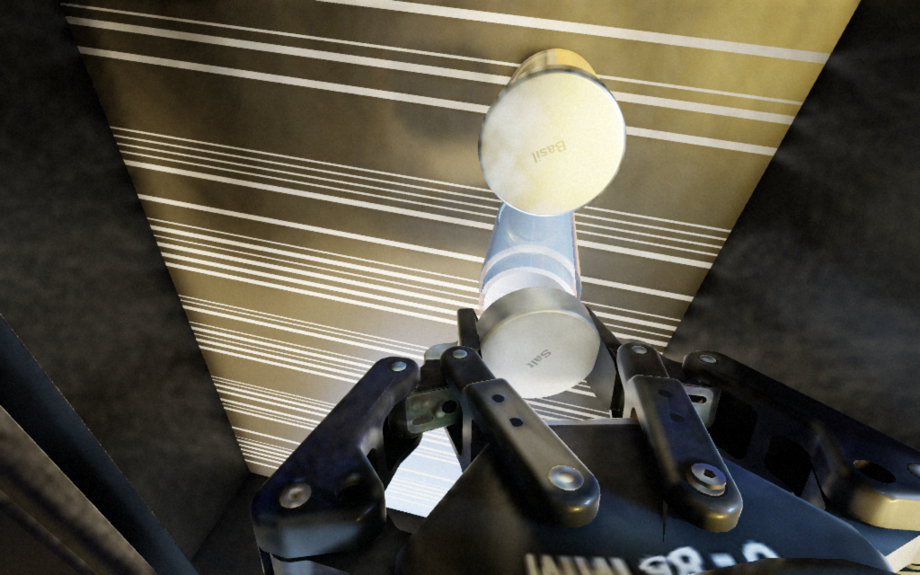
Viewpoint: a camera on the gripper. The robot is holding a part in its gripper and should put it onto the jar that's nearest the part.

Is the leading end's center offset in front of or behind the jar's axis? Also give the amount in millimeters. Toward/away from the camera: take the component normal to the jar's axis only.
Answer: behind, 2.9 mm
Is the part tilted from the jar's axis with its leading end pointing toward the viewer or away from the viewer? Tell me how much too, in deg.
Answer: toward, 1 deg
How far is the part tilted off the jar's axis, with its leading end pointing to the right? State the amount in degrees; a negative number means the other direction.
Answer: -13
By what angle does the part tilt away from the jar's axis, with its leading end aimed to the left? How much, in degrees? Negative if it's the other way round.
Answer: 13
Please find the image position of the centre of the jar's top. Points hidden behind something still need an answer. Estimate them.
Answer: x=528, y=292
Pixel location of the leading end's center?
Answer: x=531, y=333
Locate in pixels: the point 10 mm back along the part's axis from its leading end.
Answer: x=537, y=352
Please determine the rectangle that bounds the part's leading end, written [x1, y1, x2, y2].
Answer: [473, 285, 590, 374]
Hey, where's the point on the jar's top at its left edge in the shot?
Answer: x=479, y=288
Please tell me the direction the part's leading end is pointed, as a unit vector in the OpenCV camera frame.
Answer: [-0.04, -0.57, 0.82]
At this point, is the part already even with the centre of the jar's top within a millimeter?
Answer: no
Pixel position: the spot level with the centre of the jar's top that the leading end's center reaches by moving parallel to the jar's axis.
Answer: x=534, y=298
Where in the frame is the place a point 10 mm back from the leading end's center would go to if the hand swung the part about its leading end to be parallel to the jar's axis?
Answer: x=530, y=351
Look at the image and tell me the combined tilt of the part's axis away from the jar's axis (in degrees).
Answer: 13 deg
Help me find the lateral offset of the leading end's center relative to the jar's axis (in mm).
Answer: 4.0 mm
